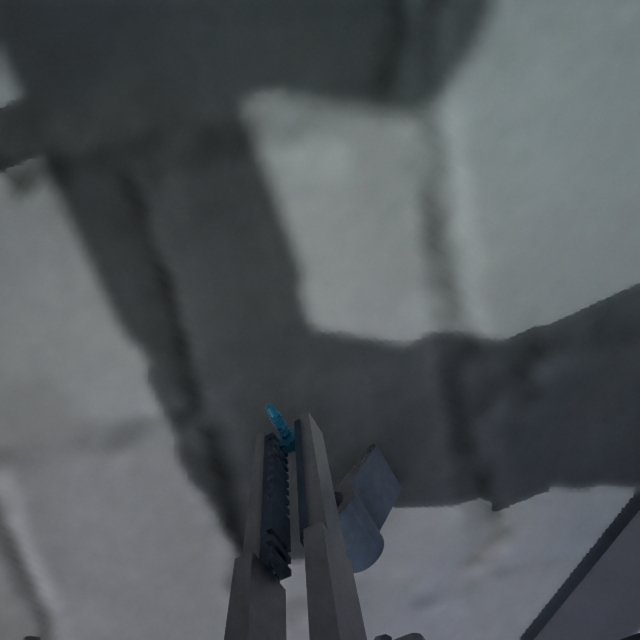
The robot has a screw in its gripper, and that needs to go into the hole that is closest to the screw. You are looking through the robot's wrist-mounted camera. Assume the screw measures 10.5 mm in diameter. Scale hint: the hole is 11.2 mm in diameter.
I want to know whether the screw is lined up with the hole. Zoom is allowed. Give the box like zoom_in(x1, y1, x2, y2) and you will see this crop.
zoom_in(200, 350, 390, 540)
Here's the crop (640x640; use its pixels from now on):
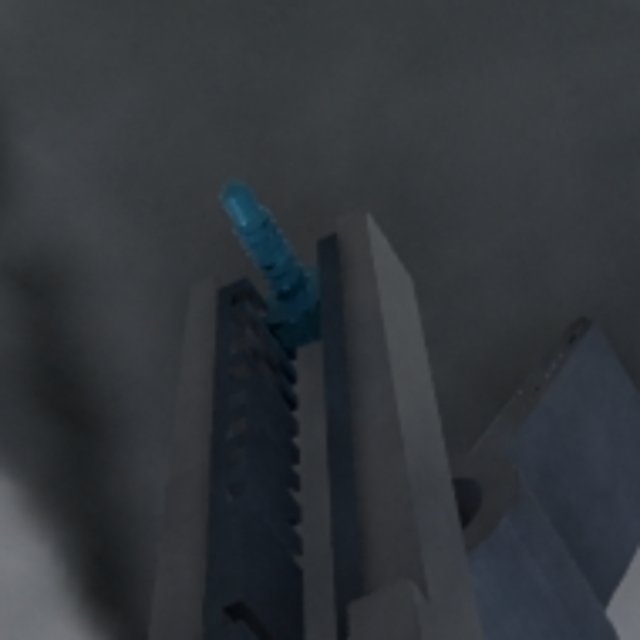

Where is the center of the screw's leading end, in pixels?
(317, 326)

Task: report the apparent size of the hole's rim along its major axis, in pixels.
99

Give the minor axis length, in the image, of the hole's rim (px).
52

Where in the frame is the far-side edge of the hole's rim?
(426, 491)

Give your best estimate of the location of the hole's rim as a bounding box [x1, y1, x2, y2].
[398, 477, 482, 551]

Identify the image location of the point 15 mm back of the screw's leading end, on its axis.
(252, 222)

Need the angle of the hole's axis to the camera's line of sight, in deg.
59.0

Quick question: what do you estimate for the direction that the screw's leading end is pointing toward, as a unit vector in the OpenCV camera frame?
[0.48, 0.85, 0.22]

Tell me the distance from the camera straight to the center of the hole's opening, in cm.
19.0 cm

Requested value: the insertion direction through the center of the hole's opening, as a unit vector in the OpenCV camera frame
[0.49, 0.85, 0.20]

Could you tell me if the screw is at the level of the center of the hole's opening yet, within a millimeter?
No

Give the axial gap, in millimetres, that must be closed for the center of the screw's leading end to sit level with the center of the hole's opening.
25.2 mm

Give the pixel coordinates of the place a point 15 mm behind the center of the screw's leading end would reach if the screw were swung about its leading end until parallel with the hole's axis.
(250, 222)

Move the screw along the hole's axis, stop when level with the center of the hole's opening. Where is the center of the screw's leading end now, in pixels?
(423, 494)

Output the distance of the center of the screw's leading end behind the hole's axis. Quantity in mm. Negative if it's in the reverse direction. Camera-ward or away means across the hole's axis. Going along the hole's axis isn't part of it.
5.4

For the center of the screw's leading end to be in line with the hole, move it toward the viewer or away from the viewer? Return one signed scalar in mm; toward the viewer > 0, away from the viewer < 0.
5.4
